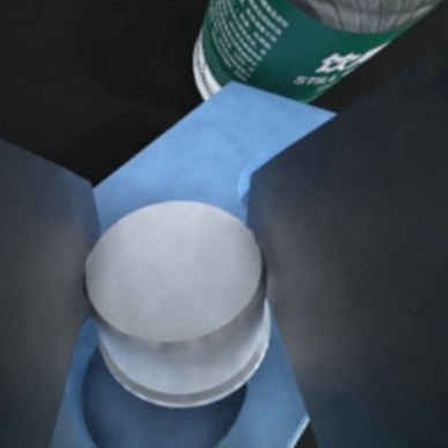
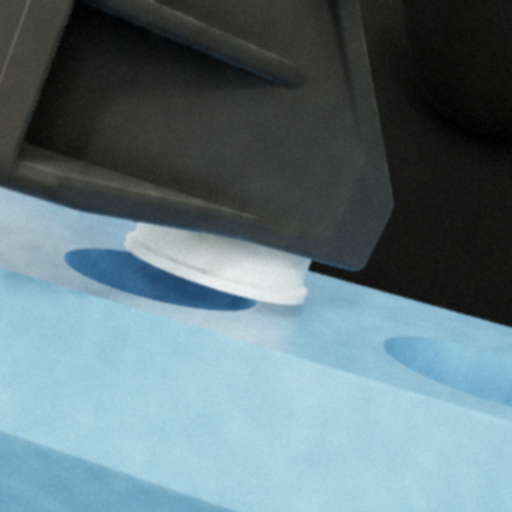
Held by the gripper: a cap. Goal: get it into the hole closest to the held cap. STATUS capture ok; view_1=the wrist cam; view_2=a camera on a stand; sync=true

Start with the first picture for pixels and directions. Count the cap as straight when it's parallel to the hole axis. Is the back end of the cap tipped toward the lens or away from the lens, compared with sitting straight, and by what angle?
Away from the lens, 4.0°
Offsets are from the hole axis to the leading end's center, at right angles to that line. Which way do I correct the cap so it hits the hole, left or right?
left
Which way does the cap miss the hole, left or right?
right
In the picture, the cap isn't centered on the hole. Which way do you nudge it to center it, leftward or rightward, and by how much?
Leftward, 7 mm
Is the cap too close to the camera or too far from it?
Too far
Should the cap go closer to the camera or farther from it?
Closer
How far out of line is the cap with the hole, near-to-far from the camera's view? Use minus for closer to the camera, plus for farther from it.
+5 mm
